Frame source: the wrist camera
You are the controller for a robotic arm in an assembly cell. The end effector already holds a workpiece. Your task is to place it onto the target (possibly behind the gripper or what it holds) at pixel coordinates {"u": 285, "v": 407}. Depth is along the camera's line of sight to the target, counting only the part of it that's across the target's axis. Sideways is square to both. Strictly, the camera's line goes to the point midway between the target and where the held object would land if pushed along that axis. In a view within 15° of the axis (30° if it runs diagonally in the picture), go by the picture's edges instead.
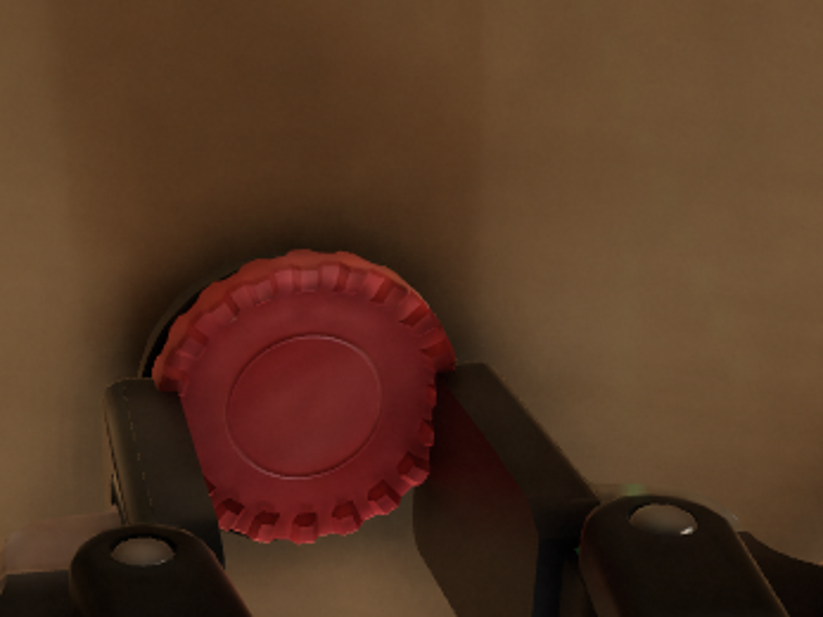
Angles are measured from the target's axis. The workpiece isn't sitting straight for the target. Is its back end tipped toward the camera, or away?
Away

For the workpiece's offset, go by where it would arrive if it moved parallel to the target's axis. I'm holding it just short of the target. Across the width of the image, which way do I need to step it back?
To the left.

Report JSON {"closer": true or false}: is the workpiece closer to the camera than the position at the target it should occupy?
{"closer": true}

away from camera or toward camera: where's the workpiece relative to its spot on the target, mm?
toward camera, 2.3 mm

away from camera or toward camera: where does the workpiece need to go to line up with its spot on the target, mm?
away from camera, 2.3 mm
